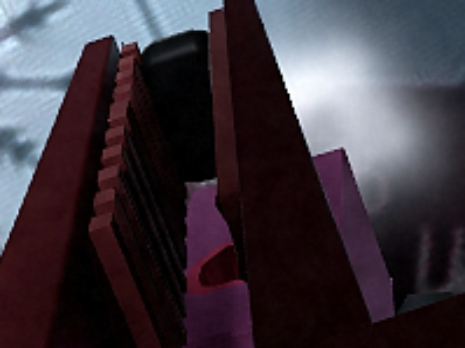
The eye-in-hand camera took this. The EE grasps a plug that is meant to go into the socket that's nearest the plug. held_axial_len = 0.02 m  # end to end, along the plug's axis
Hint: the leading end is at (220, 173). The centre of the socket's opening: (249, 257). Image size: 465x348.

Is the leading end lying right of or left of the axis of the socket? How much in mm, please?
Right, 0.2 mm

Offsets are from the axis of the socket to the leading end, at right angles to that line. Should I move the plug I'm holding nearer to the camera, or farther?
I should move it farther.

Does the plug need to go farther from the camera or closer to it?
Farther from the camera, by 4.2 mm.

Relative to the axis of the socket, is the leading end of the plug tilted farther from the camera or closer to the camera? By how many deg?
Farther, 7°

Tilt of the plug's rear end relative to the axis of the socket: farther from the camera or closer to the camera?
Closer
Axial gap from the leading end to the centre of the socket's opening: 13.9 mm
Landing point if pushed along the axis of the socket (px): (255, 270)
